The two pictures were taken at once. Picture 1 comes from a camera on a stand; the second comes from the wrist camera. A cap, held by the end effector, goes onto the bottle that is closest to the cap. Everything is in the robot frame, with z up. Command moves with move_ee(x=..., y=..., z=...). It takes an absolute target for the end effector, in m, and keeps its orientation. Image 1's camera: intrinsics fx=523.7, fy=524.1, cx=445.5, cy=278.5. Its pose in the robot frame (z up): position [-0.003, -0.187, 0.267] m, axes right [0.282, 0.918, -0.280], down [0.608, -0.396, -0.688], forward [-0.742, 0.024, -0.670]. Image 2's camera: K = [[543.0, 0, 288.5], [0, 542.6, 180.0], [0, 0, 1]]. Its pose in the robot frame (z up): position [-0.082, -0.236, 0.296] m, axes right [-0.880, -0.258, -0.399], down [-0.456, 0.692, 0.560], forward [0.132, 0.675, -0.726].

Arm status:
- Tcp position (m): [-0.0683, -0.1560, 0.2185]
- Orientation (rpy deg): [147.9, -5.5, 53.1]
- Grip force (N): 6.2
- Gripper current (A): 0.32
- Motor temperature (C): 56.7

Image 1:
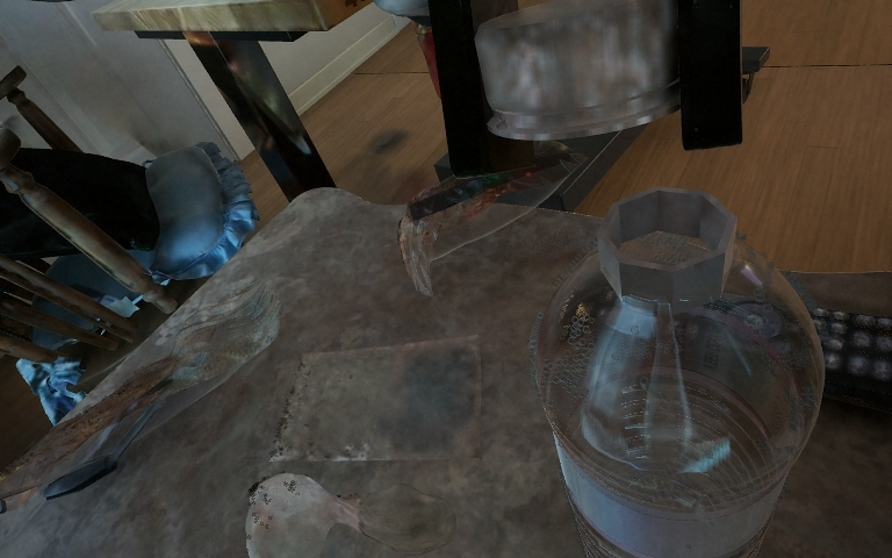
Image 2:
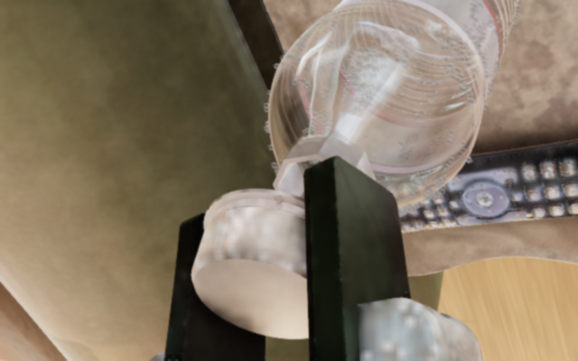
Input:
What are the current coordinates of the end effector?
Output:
[-0.0683, -0.1560, 0.2185]
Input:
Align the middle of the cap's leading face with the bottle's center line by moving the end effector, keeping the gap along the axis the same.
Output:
move_ee(x=-0.0687, y=-0.1429, z=0.2185)
